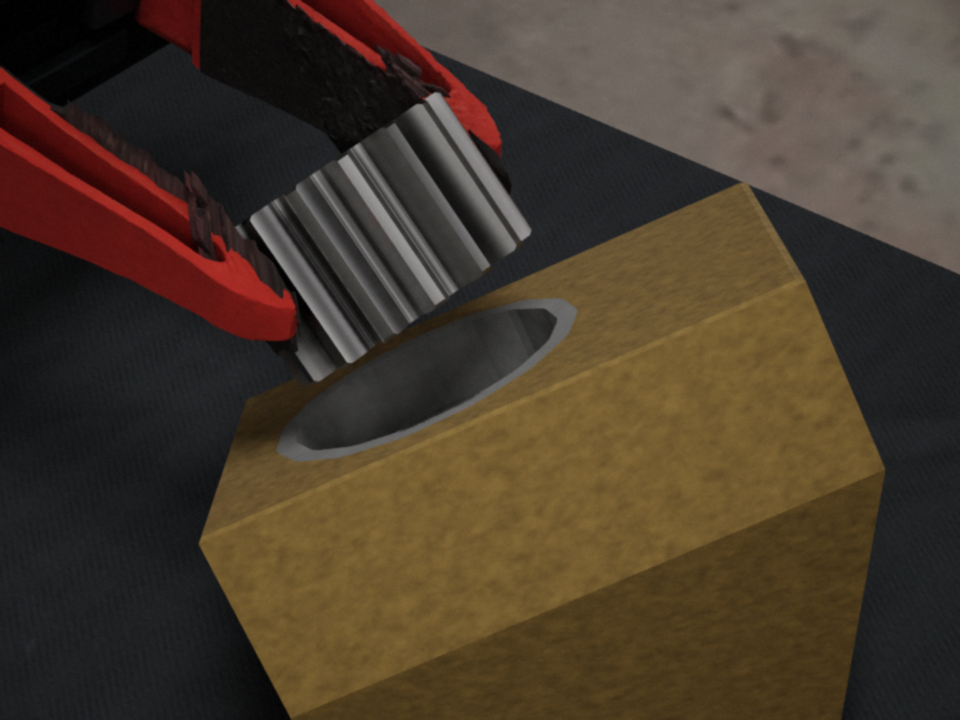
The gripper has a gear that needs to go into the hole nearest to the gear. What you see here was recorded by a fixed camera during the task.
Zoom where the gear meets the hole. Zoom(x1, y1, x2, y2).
zoom(140, 30, 660, 550)
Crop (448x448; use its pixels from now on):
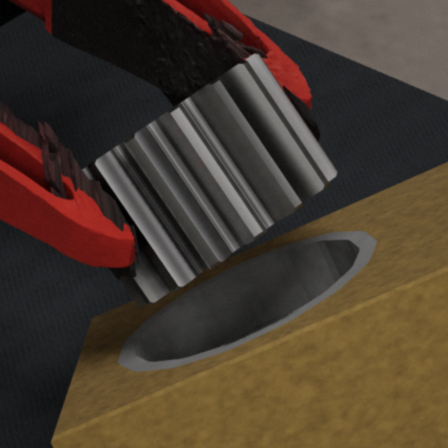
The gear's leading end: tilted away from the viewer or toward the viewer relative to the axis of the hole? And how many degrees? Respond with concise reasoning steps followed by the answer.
If it were straight, the gear would be seen about 77° from end-on
It's seen about 86° from end-on
Its rear end leans 86 - 77 = 9° away from the viewer, so its leading end points toward the viewer
Final answer: 9° toward
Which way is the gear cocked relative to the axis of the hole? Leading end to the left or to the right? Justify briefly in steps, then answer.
Leading end at (239, 240)
20 mm back along its center line: (175, 146)
If it were straight, that would be at (190, 139)
The difference has a component of 16.9 px to the left
At about 5.72 px/mm, that's 16.9 / 5.72 = 3.0 mm
Its rear end leans asin(3.0 / 20) = 9° that way, so its leading end points to the right
Final answer: right
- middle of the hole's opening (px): (246, 298)
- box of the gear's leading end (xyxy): [140, 173, 337, 307]
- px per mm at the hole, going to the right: 5.6
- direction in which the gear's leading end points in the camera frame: [0.56, 0.82, 0.11]
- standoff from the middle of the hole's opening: 10.7 mm
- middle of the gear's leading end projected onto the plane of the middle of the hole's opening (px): (264, 292)
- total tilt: 13°
